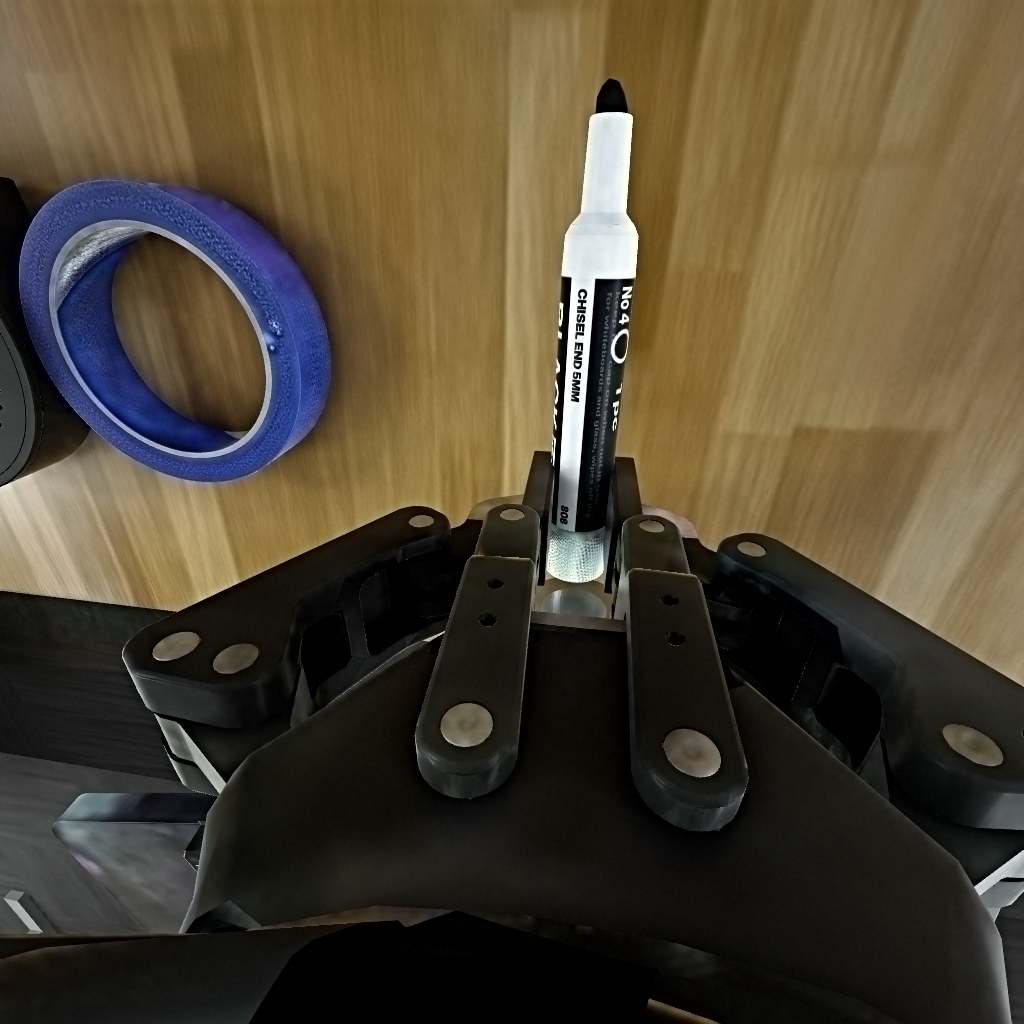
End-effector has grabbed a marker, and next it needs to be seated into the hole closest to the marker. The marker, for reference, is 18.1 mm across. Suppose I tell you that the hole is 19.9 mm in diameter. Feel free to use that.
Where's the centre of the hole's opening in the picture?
[573, 608]
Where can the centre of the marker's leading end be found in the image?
[574, 565]
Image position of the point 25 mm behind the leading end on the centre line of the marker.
[580, 492]
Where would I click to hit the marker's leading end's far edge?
[575, 549]
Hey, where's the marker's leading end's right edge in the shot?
[603, 568]
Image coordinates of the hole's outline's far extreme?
[574, 588]
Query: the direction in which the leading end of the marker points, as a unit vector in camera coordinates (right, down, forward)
[-0.01, 0.88, 0.47]
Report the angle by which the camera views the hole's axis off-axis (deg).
51.1
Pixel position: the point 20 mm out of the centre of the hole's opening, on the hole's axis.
[576, 553]
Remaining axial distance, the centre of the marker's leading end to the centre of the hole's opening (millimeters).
11.3 mm
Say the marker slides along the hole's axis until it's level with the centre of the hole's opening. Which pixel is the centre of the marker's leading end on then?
[572, 595]
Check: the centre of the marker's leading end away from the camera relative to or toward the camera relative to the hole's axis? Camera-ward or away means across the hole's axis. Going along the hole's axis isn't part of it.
away
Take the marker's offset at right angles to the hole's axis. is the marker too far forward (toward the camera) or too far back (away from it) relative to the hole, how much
too far back, 6.5 mm
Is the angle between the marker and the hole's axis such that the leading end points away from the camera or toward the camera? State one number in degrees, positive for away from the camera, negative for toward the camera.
-0.4
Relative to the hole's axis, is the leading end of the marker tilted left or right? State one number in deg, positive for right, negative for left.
-1.1
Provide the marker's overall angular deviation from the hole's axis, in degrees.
1.2
